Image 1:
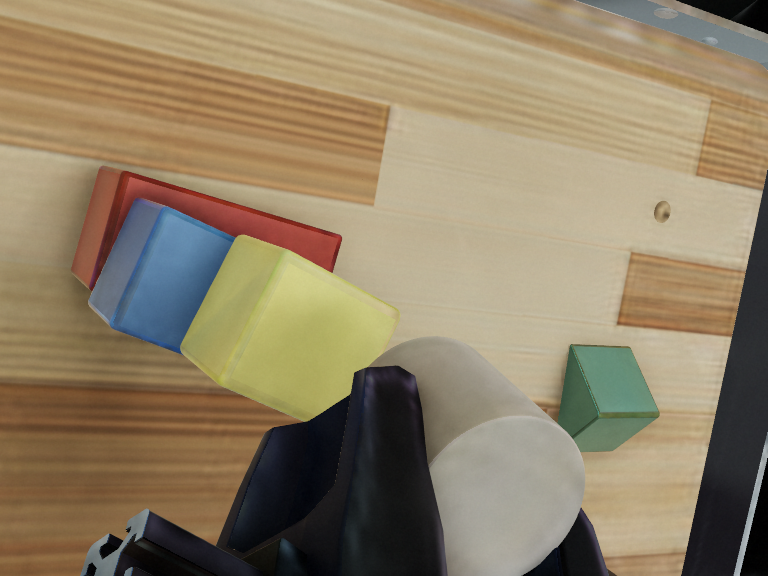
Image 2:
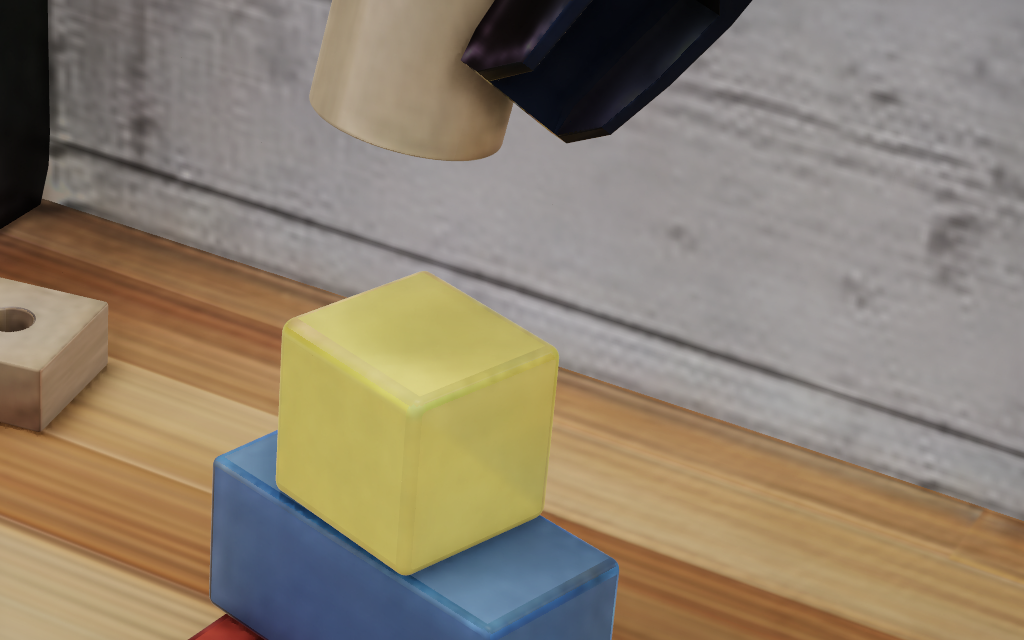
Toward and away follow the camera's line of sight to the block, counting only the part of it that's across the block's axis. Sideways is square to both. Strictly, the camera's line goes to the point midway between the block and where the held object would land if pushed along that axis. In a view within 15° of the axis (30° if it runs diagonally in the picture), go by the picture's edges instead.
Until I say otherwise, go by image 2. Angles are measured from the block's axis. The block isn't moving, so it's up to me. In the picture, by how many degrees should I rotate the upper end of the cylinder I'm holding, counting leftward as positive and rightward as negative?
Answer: 10.1°

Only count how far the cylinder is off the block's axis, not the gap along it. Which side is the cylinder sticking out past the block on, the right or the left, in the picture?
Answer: left

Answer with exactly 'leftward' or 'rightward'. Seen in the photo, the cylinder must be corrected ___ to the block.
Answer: rightward

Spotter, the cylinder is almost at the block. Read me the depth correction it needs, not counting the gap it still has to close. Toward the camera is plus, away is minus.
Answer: +6.5 mm

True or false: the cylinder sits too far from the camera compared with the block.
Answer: True

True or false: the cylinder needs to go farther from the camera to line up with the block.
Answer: False

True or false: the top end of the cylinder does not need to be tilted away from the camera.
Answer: True
